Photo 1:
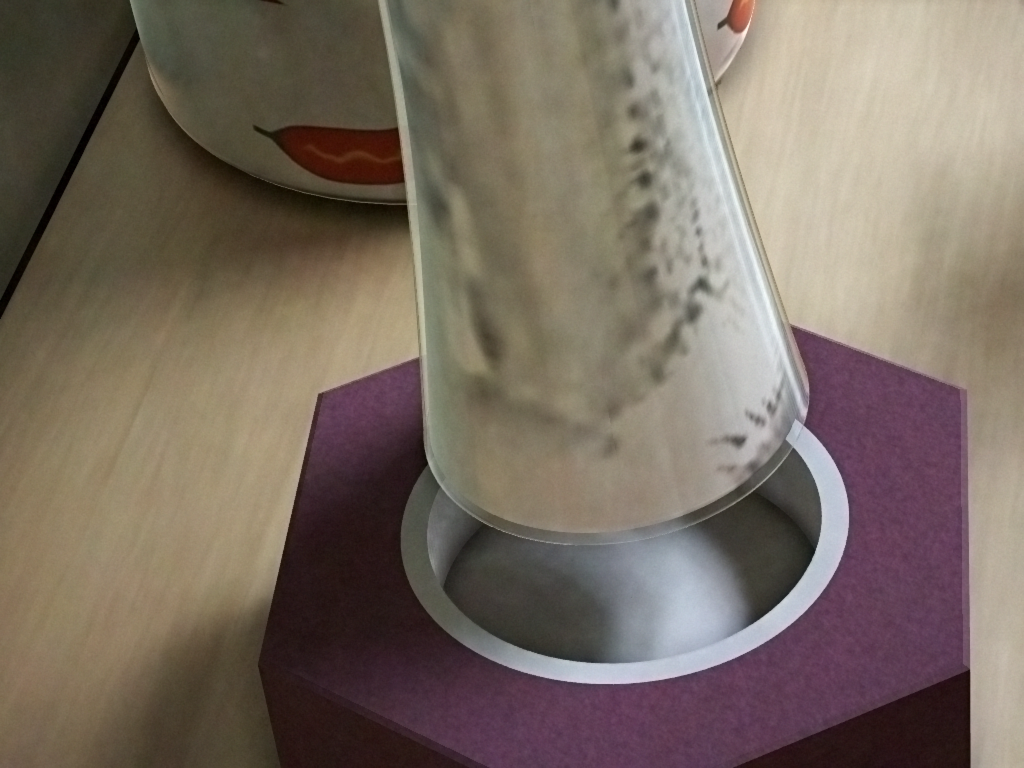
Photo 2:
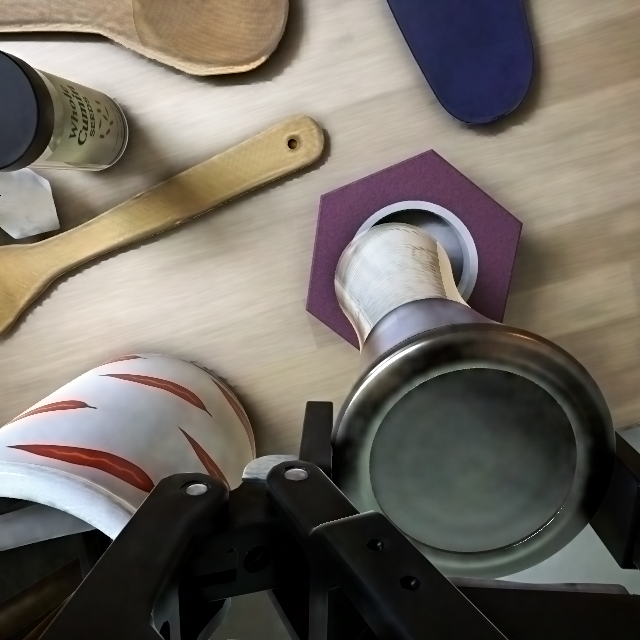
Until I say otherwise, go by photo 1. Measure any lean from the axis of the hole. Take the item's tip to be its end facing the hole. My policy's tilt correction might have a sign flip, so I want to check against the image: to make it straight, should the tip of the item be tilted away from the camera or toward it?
The tip should be tilted away from the camera.
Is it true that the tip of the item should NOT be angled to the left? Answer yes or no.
no
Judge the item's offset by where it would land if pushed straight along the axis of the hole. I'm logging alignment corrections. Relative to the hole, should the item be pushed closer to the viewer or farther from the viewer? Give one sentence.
It should be pushed closer to the viewer.
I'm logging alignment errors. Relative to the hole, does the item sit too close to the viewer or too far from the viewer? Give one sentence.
It sits too far from the viewer.
